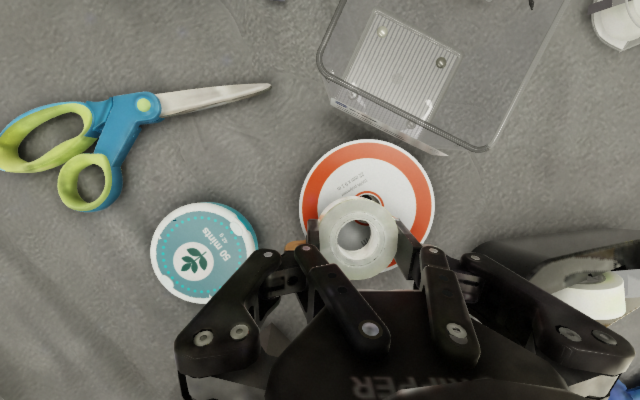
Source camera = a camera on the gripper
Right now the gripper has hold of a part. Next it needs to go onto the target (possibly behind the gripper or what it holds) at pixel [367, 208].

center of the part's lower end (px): (354, 231)
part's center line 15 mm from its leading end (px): (359, 237)
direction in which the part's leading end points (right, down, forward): [-0.04, -0.11, 0.99]
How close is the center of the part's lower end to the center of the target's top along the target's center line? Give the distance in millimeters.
Can't tell exactly from nearly end-on: probably 2 to 22 mm. A look from the side would help.
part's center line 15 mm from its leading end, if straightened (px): (358, 236)
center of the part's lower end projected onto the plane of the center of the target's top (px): (353, 230)
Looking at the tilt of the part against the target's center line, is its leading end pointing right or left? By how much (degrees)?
left, 0.4°
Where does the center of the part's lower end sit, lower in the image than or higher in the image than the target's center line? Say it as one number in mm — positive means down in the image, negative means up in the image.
16.0
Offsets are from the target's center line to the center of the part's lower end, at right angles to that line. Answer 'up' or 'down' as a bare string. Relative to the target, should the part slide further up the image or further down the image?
up
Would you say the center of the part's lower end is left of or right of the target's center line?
left
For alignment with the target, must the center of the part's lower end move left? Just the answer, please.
no
